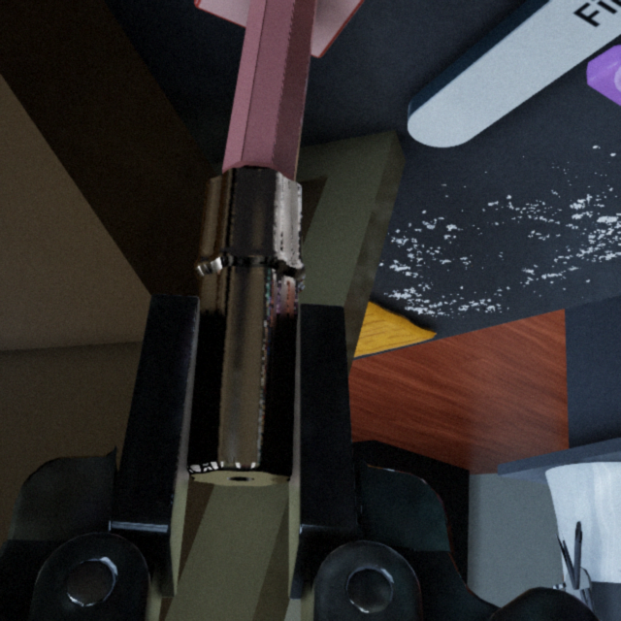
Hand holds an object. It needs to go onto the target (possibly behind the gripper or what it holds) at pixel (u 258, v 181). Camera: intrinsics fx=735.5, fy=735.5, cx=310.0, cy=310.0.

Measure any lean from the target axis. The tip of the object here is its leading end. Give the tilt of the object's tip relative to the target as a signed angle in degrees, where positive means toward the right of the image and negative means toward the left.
-5.0°

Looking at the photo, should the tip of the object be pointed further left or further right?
It should be pointed further right.

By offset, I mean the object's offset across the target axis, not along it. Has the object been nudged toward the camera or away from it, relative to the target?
Toward it

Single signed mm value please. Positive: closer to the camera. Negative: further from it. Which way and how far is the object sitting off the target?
4

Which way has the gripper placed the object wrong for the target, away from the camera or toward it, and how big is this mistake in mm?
Toward the camera, 4 mm.
